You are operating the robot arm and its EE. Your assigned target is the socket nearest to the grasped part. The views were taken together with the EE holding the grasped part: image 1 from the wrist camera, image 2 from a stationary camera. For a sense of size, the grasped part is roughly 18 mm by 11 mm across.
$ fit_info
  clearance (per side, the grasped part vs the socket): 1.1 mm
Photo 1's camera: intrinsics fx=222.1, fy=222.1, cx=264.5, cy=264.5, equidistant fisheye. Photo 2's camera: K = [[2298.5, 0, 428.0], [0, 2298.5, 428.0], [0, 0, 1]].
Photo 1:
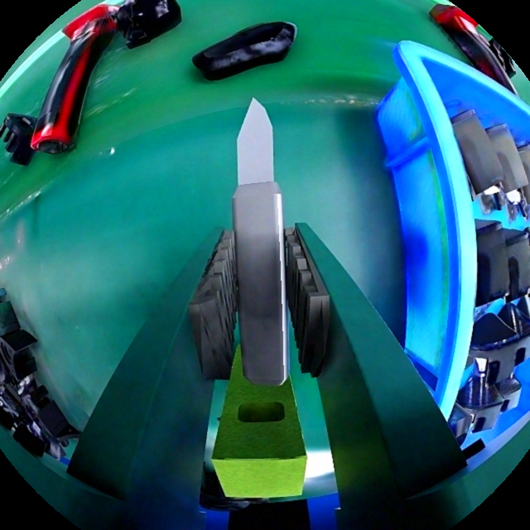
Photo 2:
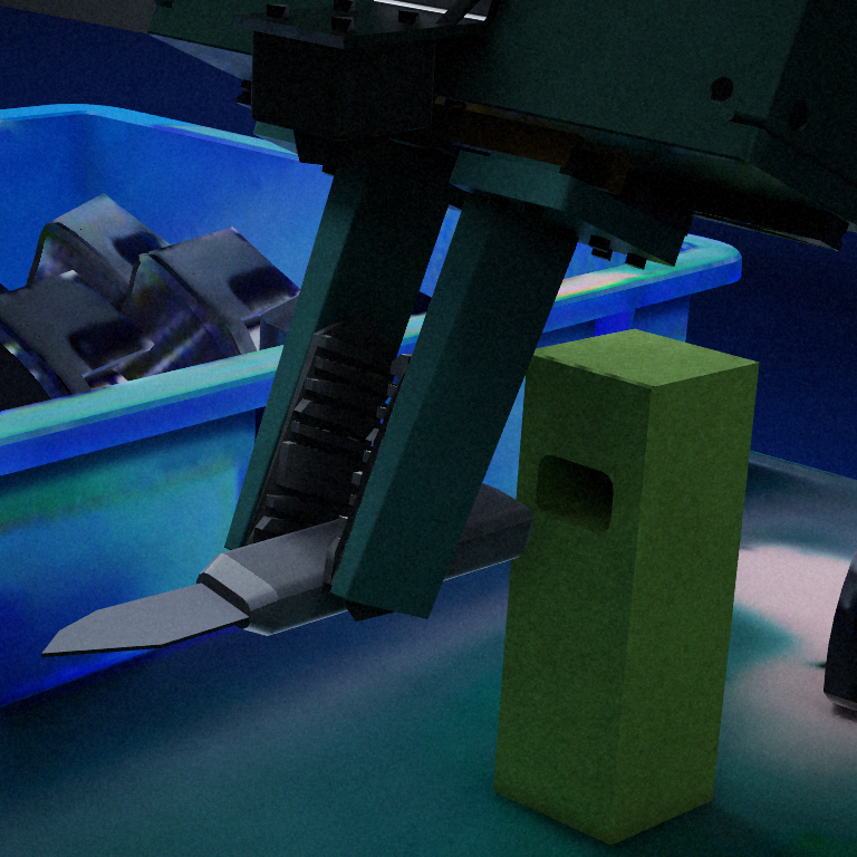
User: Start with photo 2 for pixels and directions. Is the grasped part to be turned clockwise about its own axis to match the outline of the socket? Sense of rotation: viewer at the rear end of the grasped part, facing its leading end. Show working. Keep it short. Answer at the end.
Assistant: Across its leading end, its midline runs from [503, 534] to [512, 494]
Matched to the socket, that would run from [506, 536] to [509, 493]
So it's rolled about 11° clockwise
Answer: No
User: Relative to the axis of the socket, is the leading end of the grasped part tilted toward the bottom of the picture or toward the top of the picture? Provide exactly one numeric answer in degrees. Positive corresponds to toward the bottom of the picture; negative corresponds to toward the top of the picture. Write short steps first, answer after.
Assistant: Leading end at [507, 514]
50 mm back along its center line: [328, 568]
If it were straight, that would be at [327, 564]
The difference has a component of 4.6 px toward the bottom of the picture
At about 5.39 px/mm, that's 4.6 / 5.39 = 0.9 mm
Its rear end leans asin(0.9 / 50) = 1° that way, so its leading end points toward the top of the picture
Answer: -1
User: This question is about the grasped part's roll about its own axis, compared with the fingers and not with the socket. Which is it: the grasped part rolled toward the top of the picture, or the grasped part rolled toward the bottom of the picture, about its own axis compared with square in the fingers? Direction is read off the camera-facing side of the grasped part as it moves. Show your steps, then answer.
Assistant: Across its leading end, its midline runs from [503, 534] to [512, 494]
Square in the fingers, that would run from [506, 536] to [509, 493]
So it's rolled about 10° toward the bottom of the picture
Answer: Down
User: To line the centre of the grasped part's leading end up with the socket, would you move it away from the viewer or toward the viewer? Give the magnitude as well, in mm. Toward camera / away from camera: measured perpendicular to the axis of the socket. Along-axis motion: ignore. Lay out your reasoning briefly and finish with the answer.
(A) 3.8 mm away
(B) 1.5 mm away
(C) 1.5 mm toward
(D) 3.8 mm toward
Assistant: Photo 2: leading end at [507, 514], socket at [574, 494]
Photo 1: leading end at [267, 379], socket at [261, 411]
Let g be the gap along the axis, d the offset away from photo 2's camera, and s the offset downward in photo 2
s ≈ 0.5 mm
In photo 2 it looks 14.0 mm out along the axis: 0.67 g + 0.74 d = 14.0
In photo 1 it looks 3.3 mm across the axis (right is positive): 0.92 d - 0.4 s = 3.3
Solving: g = 16.7 mm, d = 3.8 mm
Answer: D
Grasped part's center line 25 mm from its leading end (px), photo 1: [264, 324]
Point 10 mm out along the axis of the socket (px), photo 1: [259, 395]
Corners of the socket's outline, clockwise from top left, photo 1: [239, 402], [283, 401], [285, 420], [236, 422]
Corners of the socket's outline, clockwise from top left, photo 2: [539, 451], [615, 475], [609, 537], [534, 511]
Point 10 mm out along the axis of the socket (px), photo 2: [542, 502]
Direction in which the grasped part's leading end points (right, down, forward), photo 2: [0.69, -0.17, 0.70]
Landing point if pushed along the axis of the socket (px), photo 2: [561, 500]
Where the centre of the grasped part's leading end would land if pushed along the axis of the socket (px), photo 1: [268, 408]
